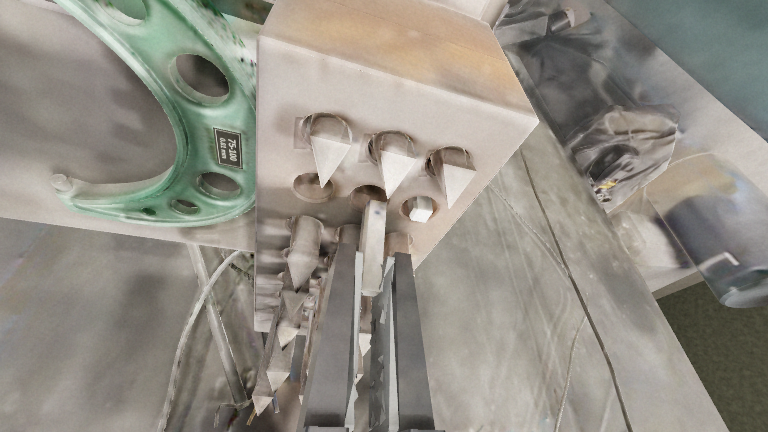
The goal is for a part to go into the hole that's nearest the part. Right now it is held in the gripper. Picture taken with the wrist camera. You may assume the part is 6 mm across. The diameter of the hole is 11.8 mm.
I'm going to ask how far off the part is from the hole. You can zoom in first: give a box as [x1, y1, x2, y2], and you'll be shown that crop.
[290, 160, 440, 310]
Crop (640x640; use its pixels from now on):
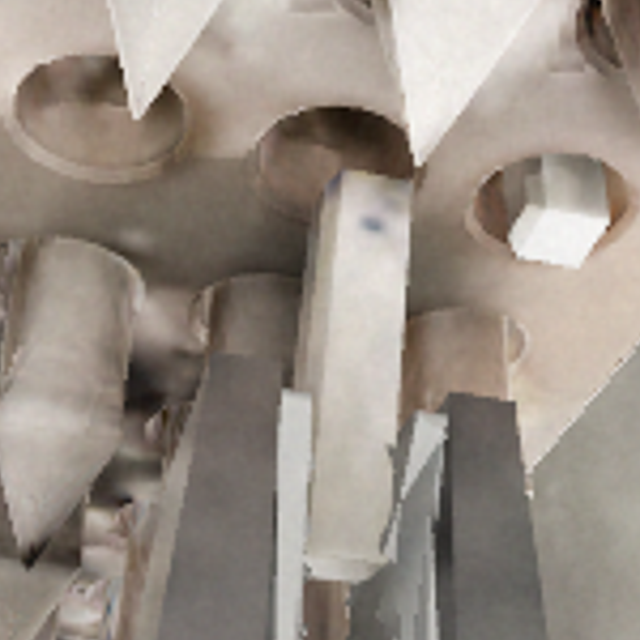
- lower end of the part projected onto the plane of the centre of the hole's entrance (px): (360, 168)

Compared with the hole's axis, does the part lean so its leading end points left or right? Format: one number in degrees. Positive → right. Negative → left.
4
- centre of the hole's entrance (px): (335, 167)

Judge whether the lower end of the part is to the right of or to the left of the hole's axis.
right

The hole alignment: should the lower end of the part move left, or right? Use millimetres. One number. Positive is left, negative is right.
1.8
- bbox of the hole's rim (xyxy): [252, 111, 419, 219]
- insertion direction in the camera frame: [-0.01, -0.79, 0.61]
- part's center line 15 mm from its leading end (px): (342, 391)

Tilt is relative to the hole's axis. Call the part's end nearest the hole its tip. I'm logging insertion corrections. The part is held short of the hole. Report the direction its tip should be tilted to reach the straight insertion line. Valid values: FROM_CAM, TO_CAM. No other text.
FROM_CAM

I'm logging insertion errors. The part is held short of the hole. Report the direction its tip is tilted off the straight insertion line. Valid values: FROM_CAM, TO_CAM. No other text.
TO_CAM
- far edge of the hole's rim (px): (335, 219)
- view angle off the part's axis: 61°
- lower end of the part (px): (360, 193)
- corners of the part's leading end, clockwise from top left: (329, 165), (412, 182), (388, 219), (309, 204)
